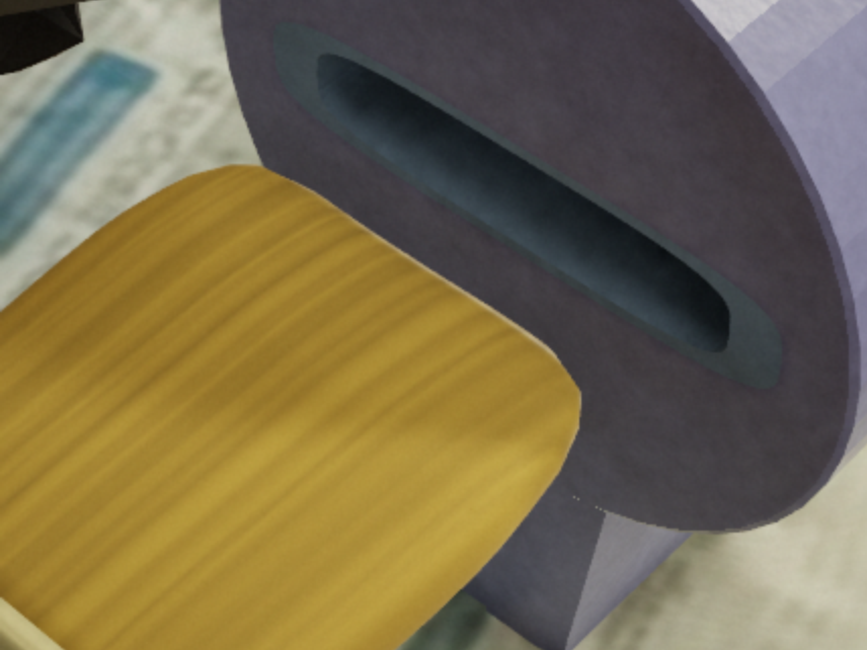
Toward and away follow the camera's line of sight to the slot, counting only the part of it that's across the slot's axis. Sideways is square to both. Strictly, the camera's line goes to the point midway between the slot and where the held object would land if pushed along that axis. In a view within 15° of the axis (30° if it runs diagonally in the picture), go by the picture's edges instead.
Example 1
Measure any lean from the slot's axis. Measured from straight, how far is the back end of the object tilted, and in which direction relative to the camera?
5°, away from the camera
